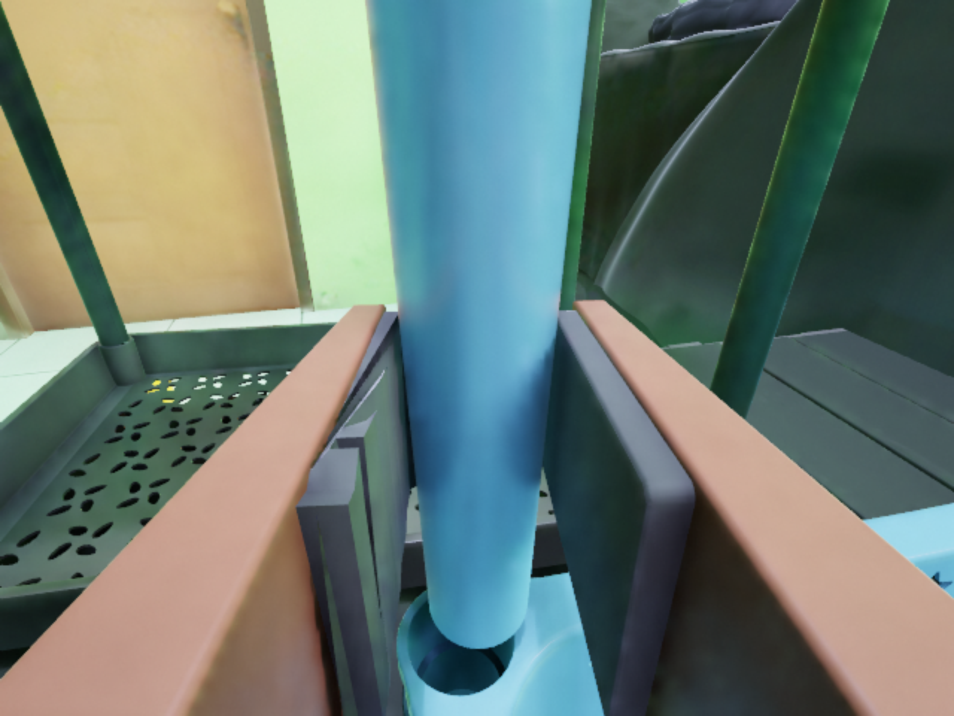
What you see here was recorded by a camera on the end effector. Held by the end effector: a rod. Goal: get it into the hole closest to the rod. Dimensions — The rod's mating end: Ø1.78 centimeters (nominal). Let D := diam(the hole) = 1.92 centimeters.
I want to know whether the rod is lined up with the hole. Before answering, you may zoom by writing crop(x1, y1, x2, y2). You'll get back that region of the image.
crop(240, 240, 710, 710)
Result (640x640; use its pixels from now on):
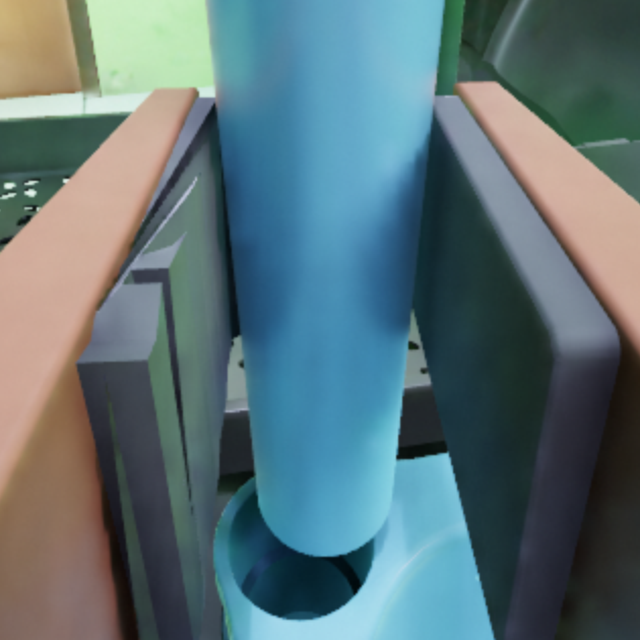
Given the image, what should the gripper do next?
Move the rod 3 mm left and 2 mm towards the camera. Then slide it straight in.
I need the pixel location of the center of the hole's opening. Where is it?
(301, 538)
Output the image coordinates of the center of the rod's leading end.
(324, 493)
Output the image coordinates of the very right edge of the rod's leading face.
(391, 493)
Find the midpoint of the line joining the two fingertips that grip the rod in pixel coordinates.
(327, 210)
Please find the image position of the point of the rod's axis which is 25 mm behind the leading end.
(324, 355)
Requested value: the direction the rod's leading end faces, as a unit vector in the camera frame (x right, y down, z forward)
[0.00, 0.88, 0.48]
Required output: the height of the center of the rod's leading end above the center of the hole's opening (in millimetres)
6
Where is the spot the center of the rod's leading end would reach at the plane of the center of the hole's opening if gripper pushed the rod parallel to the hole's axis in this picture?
(324, 520)
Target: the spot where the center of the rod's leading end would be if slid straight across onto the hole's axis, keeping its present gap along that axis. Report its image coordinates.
(301, 511)
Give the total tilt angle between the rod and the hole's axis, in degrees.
1
